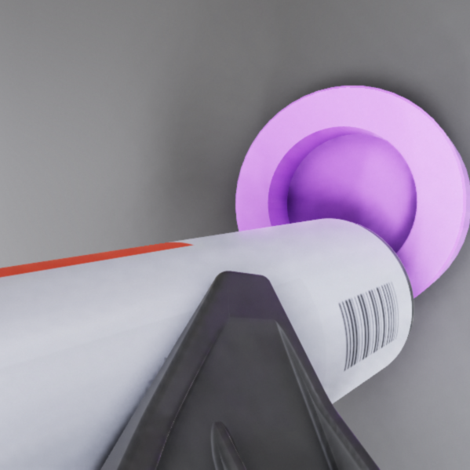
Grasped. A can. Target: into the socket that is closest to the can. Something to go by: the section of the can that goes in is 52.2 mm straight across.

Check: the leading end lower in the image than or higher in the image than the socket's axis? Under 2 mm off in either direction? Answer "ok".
lower
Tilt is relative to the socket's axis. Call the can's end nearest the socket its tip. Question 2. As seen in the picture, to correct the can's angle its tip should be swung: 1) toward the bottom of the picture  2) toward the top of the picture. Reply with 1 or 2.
1
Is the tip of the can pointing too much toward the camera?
Yes
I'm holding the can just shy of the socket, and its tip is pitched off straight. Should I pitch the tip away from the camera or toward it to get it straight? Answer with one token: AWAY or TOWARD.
AWAY
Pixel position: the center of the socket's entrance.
[336, 202]
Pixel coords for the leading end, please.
[338, 295]
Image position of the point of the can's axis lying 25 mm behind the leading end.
[295, 311]
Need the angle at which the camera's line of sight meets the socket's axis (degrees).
17
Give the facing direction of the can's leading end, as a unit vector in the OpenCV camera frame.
[0.68, -0.08, 0.73]
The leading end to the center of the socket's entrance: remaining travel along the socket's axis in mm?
10.5 mm
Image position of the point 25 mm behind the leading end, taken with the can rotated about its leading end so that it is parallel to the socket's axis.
[312, 307]
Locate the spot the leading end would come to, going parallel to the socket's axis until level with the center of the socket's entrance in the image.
[347, 291]
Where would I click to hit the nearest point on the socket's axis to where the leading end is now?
[327, 201]
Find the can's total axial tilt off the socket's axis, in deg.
13
